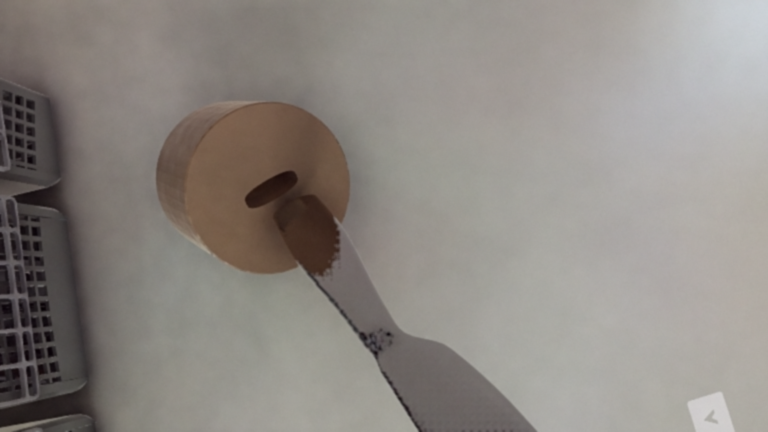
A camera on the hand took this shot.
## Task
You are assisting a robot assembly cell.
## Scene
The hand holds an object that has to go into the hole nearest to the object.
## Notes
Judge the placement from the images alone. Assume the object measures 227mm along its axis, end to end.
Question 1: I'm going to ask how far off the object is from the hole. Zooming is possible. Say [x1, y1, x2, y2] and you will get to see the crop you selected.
[180, 80, 400, 300]
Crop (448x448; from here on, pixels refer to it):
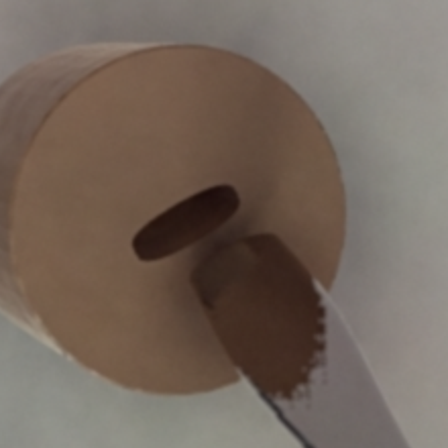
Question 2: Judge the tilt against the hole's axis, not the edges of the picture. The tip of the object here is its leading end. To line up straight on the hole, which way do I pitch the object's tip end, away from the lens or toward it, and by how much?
Toward the lens, 5°
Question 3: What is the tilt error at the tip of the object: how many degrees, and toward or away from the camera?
5° away from the camera
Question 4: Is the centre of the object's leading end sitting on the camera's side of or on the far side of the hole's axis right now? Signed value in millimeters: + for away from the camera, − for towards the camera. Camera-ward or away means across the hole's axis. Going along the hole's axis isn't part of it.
9.0
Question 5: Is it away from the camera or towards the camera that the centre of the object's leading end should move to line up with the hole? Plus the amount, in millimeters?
Towards, 9.0 mm
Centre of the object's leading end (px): [231, 256]
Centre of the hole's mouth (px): [186, 222]
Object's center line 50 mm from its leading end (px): [296, 351]
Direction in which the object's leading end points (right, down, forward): [-0.31, -0.31, 0.90]
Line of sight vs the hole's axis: 20°
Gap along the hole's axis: 3.5 mm
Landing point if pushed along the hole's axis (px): [224, 254]
